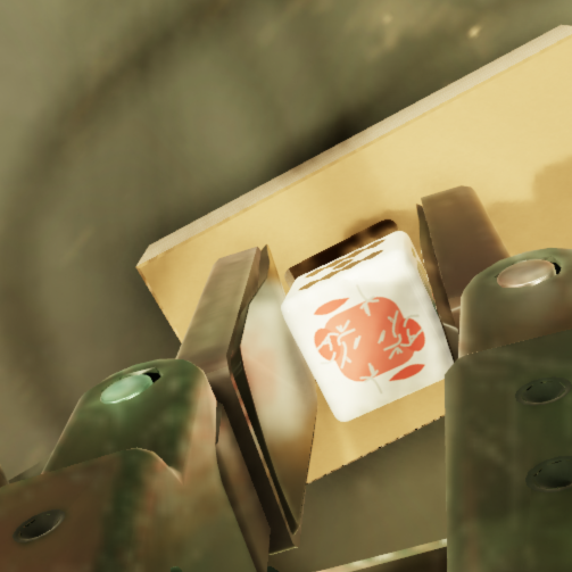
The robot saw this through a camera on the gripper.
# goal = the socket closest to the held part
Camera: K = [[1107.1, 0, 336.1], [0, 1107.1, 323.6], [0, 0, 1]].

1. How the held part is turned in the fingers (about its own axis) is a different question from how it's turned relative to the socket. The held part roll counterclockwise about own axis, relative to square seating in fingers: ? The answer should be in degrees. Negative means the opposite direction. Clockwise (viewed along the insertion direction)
10

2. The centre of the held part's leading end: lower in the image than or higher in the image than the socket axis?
higher

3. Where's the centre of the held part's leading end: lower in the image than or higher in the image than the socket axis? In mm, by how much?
2.5 mm higher

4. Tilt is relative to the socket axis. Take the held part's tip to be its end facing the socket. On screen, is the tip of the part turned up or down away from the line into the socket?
down

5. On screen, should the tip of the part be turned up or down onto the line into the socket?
up

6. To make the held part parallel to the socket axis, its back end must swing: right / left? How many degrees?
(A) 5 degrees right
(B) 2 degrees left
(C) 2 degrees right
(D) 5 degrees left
A

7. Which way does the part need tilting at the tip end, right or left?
Left
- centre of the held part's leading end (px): (375, 308)
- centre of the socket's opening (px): (364, 297)
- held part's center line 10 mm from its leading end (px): (373, 327)
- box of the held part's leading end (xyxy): [290, 224, 459, 389]
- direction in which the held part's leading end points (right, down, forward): [0.06, -0.23, 0.97]
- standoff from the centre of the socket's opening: 15.0 mm
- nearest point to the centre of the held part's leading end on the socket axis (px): (370, 327)
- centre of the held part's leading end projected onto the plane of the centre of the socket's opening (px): (368, 279)
